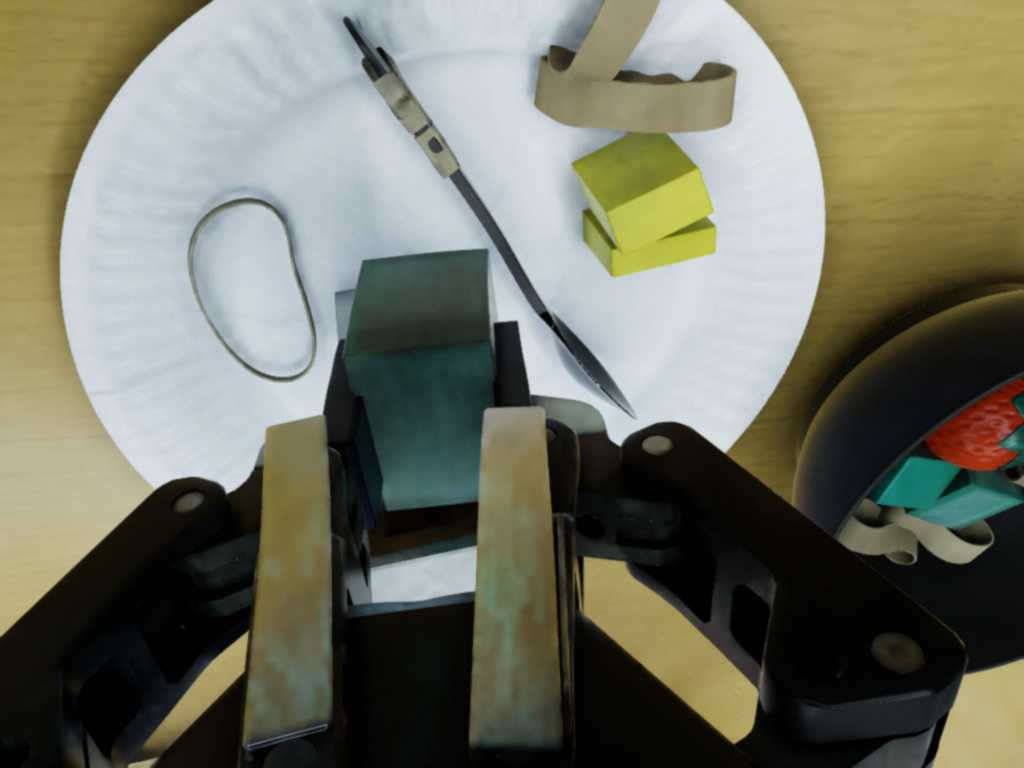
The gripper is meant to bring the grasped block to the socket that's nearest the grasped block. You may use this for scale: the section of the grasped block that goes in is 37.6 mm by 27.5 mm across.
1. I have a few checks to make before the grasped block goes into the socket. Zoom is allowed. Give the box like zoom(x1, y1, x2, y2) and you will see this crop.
zoom(200, 210, 610, 620)
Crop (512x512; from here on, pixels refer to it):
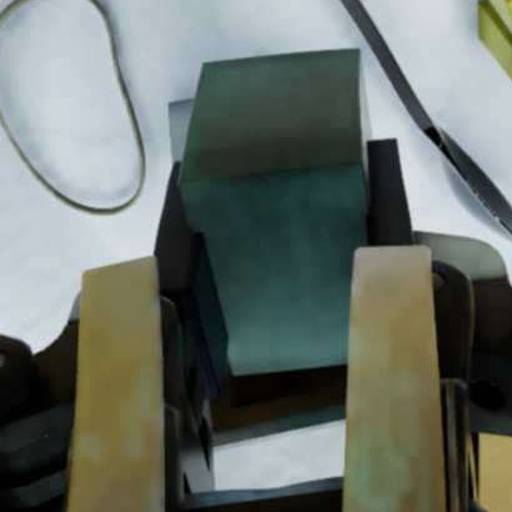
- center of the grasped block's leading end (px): [313, 300]
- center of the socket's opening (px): [296, 316]
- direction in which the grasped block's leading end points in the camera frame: [0.11, 0.81, 0.58]
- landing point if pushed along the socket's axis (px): [315, 313]
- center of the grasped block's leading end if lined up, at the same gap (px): [294, 304]
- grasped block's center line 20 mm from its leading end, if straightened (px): [297, 213]
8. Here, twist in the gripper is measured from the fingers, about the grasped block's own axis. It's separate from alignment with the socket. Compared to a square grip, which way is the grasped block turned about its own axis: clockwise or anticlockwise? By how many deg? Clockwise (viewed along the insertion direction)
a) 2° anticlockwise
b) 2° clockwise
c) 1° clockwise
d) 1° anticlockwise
b
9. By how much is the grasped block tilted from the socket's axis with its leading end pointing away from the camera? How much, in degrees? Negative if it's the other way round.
-3
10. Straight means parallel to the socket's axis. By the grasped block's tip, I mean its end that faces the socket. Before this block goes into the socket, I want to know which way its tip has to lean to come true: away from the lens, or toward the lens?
Away from the lens
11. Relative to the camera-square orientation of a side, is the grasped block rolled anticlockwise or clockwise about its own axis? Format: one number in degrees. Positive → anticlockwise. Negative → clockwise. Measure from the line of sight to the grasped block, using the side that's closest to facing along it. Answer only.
-9
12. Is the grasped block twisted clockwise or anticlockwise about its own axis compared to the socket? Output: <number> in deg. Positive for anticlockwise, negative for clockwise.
-10
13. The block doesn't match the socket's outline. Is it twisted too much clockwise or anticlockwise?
clockwise
